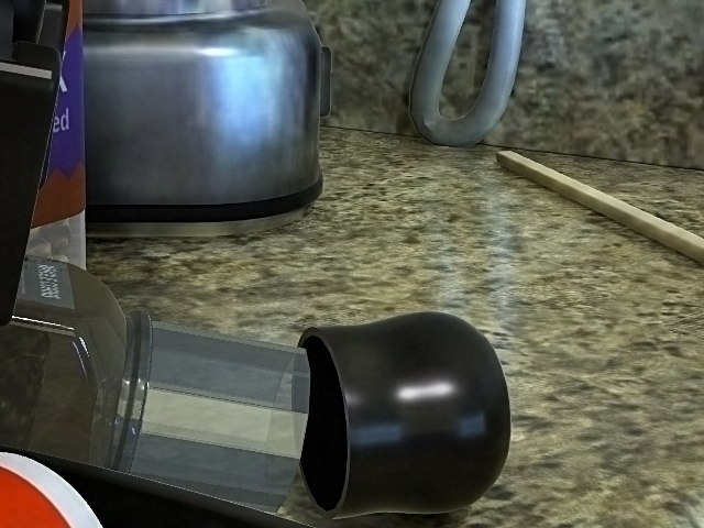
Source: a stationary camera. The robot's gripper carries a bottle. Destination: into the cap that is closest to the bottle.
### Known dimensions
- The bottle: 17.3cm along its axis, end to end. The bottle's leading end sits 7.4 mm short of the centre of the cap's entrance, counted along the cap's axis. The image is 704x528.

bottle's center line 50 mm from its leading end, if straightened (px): (79, 449)
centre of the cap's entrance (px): (319, 423)
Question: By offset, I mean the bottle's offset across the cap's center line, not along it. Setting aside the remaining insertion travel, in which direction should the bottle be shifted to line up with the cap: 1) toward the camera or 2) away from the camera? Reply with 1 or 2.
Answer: 1
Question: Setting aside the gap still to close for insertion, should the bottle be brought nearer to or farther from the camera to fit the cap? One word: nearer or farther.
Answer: nearer
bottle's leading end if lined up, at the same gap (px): (289, 426)
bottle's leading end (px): (286, 428)
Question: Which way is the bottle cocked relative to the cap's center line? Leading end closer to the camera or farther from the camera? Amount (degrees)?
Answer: closer, 2°
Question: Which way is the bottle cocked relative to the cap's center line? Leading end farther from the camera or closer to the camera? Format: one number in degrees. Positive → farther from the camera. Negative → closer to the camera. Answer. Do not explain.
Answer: -2
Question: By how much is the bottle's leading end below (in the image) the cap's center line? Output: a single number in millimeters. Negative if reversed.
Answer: 1
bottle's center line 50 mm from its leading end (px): (81, 394)
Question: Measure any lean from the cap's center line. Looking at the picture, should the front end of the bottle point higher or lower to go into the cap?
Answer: higher
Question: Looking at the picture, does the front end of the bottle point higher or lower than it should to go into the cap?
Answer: lower
